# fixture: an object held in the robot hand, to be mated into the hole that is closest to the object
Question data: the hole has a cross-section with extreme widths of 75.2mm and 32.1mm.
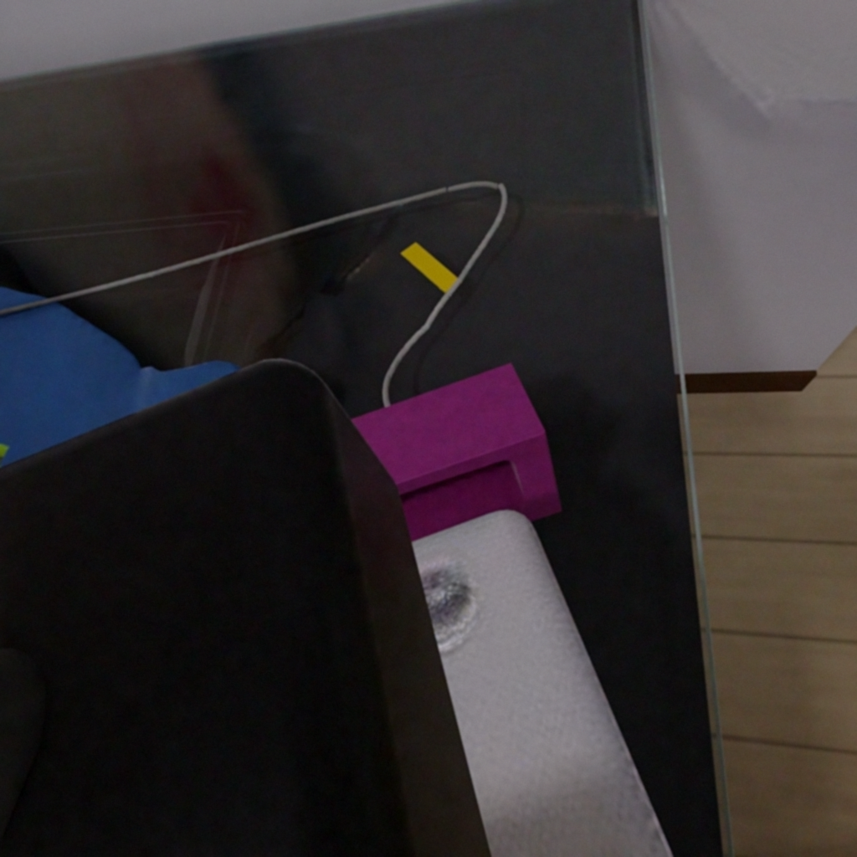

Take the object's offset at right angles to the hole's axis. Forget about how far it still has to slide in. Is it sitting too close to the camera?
Yes

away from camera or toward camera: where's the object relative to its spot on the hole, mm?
toward camera, 16 mm

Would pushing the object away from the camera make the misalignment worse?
No

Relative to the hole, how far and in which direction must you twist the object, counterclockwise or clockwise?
Twist it 2° clockwise.

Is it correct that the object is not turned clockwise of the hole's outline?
Yes

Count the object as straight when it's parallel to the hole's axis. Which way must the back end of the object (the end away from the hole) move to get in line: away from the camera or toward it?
Away from the camera

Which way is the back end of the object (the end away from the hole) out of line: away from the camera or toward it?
Toward it

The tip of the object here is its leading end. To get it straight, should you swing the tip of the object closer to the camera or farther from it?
closer

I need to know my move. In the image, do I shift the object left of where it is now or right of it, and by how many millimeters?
Right of it, 3 mm
